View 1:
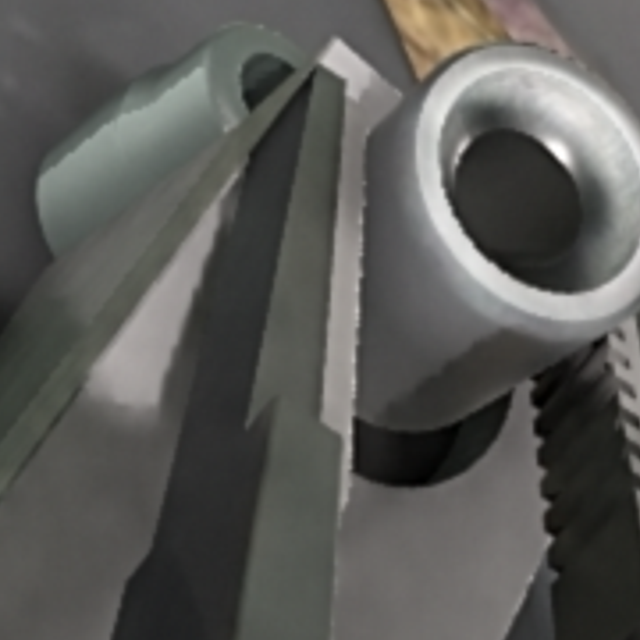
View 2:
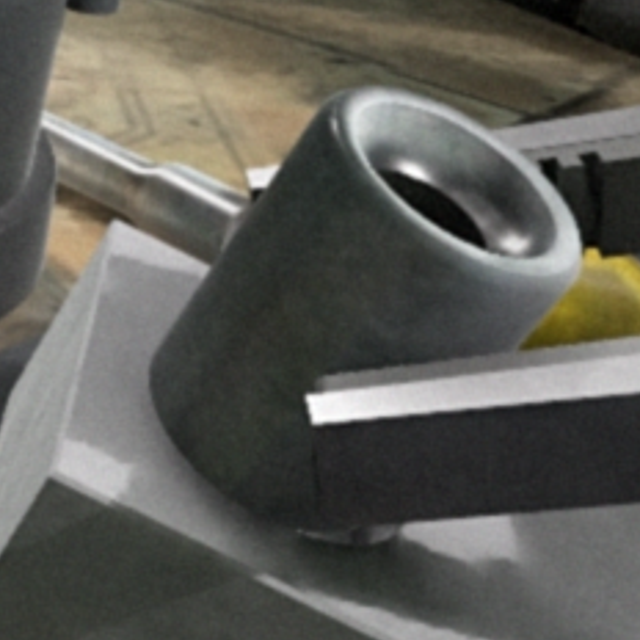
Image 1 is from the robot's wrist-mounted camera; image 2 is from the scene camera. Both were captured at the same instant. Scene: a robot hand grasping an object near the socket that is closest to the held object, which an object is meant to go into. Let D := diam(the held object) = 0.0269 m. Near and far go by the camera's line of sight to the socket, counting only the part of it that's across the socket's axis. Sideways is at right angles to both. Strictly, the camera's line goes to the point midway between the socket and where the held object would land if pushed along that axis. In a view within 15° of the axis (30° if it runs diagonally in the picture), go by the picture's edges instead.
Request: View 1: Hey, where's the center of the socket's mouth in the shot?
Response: (392, 334)

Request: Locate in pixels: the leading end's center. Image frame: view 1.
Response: (395, 292)

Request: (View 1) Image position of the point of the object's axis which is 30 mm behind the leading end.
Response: (520, 194)

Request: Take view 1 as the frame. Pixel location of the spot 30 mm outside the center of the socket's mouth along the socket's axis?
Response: (537, 253)

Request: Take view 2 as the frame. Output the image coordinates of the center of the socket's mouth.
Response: (287, 431)

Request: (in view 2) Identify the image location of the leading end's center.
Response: (267, 423)

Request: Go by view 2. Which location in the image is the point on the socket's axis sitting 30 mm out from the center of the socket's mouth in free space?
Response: (443, 214)

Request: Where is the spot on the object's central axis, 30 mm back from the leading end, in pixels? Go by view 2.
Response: (427, 213)

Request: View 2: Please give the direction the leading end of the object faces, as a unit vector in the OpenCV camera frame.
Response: [-0.38, 0.75, 0.54]

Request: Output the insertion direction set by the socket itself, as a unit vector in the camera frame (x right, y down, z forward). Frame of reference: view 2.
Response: [-0.39, 0.78, 0.48]

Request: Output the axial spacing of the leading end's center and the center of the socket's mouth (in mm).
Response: 1 mm

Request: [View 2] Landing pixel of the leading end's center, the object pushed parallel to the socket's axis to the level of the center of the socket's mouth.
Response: (260, 432)

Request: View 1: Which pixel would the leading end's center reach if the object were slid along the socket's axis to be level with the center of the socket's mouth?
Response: (389, 296)

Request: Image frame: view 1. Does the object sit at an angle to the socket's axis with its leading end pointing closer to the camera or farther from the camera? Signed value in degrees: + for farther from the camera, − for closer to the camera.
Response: 2.0

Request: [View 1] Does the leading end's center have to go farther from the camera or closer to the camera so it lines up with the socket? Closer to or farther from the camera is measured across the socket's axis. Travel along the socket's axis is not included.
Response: Closer

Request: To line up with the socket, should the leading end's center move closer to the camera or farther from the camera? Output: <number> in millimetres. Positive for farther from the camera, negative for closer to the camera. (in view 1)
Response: -2

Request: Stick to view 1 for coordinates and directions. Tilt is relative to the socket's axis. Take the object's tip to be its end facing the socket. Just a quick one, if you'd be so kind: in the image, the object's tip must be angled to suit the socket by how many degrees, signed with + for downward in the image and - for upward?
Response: -3.2°

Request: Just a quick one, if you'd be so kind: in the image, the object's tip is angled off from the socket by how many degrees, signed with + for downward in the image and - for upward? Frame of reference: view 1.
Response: +3.2°

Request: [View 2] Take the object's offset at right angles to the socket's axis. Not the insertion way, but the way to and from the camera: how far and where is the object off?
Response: 3 mm too close to the camera

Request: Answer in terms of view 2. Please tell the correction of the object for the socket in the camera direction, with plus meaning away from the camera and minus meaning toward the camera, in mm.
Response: +3 mm
